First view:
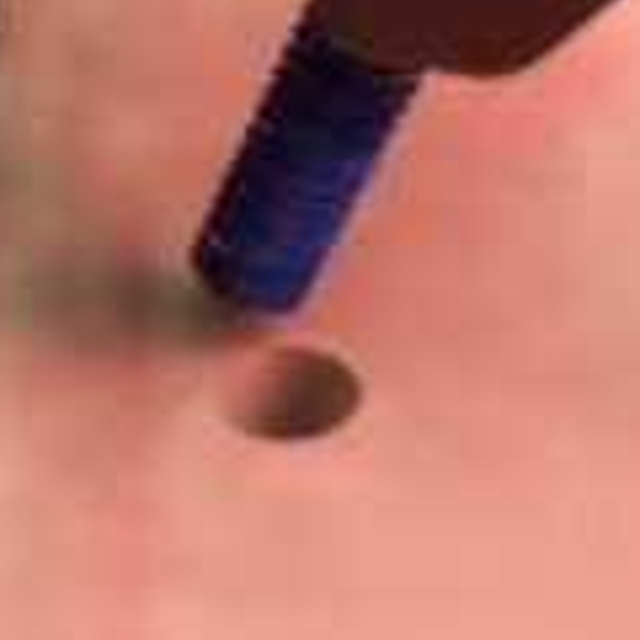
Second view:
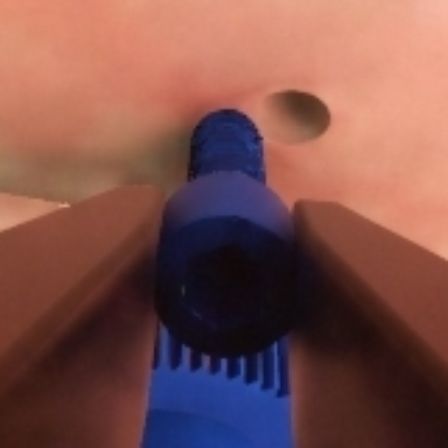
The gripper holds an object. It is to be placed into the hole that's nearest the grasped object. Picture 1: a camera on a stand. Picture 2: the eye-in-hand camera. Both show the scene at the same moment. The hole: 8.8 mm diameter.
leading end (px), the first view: [244, 280]
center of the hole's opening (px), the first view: [283, 390]
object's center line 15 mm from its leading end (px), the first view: [351, 64]
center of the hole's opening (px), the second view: [290, 119]
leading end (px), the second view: [226, 143]
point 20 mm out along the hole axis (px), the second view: [302, 277]
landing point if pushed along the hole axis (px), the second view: [227, 119]
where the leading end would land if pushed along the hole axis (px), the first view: [244, 324]
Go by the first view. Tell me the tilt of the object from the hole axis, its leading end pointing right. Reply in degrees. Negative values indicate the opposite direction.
-23.7
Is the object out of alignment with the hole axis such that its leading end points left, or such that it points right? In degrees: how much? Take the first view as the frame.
left, 23.7°
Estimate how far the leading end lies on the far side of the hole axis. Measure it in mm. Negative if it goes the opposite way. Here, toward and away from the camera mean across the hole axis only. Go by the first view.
7
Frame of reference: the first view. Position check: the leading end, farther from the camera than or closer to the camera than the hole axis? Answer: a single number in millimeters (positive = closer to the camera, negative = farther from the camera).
-7
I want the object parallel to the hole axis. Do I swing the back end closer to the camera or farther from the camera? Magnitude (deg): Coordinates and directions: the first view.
closer, 7.8°
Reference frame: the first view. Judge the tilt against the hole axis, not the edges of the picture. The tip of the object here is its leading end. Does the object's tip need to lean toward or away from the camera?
It needs to lean away from the camera.
